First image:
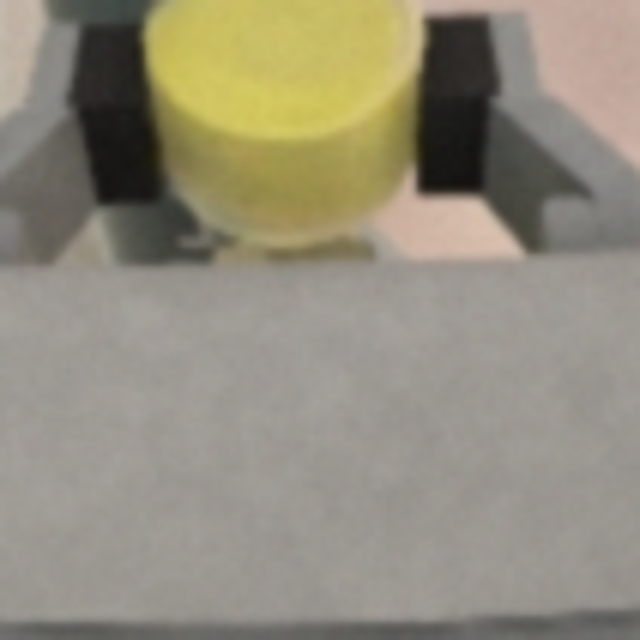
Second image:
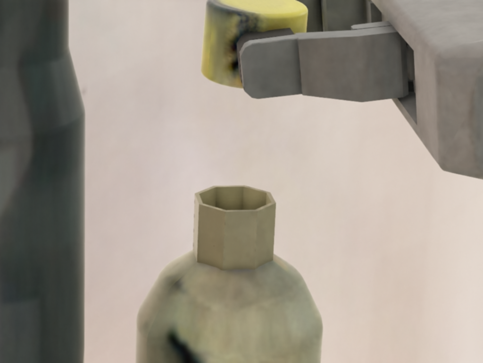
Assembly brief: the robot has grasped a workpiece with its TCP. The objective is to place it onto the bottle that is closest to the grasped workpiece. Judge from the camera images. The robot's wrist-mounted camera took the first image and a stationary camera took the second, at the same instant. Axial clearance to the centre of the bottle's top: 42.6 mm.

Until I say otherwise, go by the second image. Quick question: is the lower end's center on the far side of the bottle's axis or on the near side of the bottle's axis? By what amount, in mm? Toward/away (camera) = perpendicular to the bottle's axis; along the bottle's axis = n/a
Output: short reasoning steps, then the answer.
The second image: lower end at (251, 76), bottle at (234, 198)
The first image: lower end at (289, 140), bottle at (296, 277)
Let g be the gap along the axis, d the offset away from the second image's camera, and s the offset to the right in the second image
s ≈ 3.8 mm
In the second image it looks 40.3 mm out along the axis: 0.94 g + 0.33 d = 40.3
In the first image it looks -0.2 mm across the axis (right is positive): 0.99 d - 0.15 s = -0.2
Solving: g = 42.7 mm, d = 0.4 mm
So: far side, 0.4 mm

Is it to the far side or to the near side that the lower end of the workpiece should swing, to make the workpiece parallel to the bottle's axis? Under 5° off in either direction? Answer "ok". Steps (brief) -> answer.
If it were straight, the workpiece would be seen about 75° from end-on
It's seen about 75° from end-on
Its top leans 75 - 75 = 0°
So: ok

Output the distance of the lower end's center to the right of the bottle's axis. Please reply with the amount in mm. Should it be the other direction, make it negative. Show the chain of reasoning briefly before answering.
Lower end at (251, 76), bottle at (234, 198)
Gap along the axis ≈ 42.6 mm
Pushed straight on, it lands at (246, 198)
Its miss has a component of 11.0 px right
Scale that way ≈ 2.93 px/mm
Offset = 11.0 / 2.93 = 3.8 mm
So: 3.8
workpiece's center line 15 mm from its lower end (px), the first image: (285, 71)
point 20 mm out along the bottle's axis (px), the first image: (293, 209)
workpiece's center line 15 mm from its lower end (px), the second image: (254, 32)
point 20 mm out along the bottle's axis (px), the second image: (237, 142)
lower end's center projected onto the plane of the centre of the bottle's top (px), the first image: (295, 297)

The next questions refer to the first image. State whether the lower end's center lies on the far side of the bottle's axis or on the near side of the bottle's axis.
near side

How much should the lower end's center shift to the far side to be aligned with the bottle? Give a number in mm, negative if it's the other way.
3.8

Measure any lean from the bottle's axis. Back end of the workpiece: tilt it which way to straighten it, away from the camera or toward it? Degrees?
Away from the camera, 2°

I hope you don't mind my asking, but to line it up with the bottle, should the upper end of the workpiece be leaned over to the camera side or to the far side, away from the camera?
Far side
